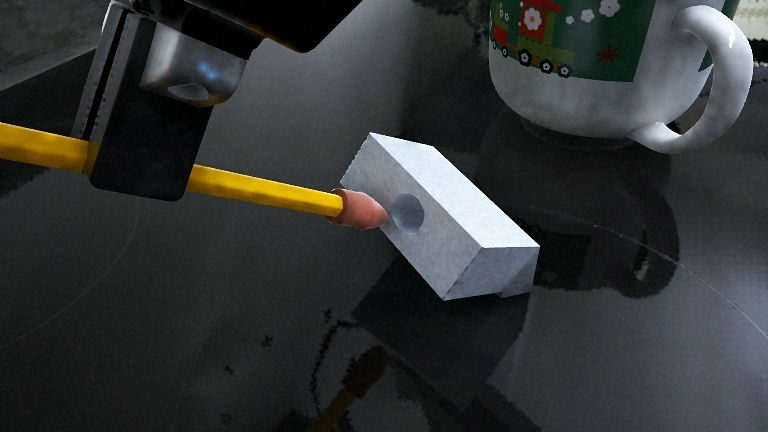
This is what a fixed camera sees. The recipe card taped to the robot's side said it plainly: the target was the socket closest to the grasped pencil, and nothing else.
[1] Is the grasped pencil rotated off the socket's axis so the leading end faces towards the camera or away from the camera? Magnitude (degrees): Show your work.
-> If it were straight, the grasped pencil would be seen about 40° from end-on
It's seen about 42° from end-on
Its tail end leans 42 - 40 = 2° away from the camera, so its leading end points towards the camera
So: 2° towards

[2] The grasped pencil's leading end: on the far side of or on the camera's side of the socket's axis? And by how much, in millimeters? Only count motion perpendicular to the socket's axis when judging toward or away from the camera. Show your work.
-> Leading end at (381, 214), socket at (407, 212)
Gap along the axis ≈ 1.5 mm
Pushed straight in, it lands at (383, 214)
Its miss has a component of 23.5 px away from the camera
Scale that way ≈ 2.23 px/mm
Offset = 23.5 / 2.23 = 10.5 mm
So: 10.5 mm to the far side

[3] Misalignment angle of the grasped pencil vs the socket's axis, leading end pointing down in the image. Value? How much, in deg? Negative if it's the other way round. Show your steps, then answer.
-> Leading end at (381, 214)
50 mm back along its center line: (265, 192)
If it were straight, that would be at (267, 208)
The difference has a component of 16.4 px up in the image
At about 3.5 px/mm, that's 16.4 / 3.5 = 4.7 mm
Its tail end leans asin(4.7 / 50) = 5° that way, so its leading end points down in the image
So: 5
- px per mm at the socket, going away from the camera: 2.3
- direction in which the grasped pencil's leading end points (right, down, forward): [0.66, 0.13, 0.74]
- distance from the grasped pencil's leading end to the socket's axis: 10.6 mm
